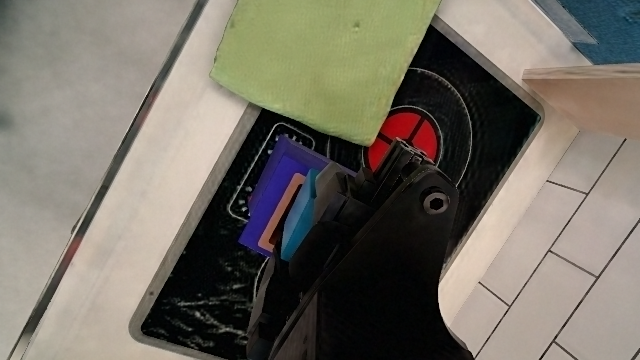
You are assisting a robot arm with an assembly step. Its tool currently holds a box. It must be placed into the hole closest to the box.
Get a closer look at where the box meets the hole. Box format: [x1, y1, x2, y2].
[200, 80, 430, 310]
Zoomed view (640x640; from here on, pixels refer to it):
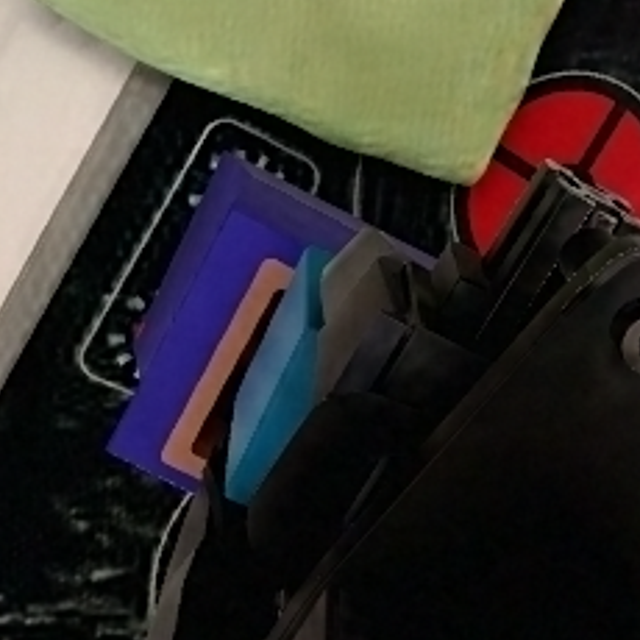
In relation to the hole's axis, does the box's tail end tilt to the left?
no
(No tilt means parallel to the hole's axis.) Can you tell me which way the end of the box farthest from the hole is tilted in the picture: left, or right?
Right
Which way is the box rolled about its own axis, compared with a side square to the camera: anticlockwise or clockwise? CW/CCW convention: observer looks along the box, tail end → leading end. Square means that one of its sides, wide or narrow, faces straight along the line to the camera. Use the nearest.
clockwise
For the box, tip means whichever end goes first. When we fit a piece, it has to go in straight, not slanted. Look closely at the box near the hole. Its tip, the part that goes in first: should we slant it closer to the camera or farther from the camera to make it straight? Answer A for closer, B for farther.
B
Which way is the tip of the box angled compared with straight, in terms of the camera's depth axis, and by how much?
Toward the camera, 8°
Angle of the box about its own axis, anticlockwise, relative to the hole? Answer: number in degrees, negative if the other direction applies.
+4
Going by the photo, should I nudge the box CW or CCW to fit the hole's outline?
Nudge it 4° CW.
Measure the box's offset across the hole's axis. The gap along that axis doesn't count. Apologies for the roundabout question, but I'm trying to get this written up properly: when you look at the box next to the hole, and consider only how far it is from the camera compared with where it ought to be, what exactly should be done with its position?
Move it farther from the camera
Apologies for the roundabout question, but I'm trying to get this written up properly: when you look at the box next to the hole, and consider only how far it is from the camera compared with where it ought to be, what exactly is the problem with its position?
It's too close to the camera
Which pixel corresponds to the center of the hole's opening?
(321,416)
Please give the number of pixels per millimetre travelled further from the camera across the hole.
5.4
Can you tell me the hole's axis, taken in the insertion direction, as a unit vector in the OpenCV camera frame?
[0.04, -0.26, 0.96]
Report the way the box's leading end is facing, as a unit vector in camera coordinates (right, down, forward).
[-0.03, -0.40, 0.92]
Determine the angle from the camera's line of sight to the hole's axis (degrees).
23°
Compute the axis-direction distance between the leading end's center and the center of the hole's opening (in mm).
5 mm
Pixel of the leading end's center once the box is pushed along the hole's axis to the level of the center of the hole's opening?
(356,345)
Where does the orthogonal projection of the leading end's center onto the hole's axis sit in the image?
(319,428)
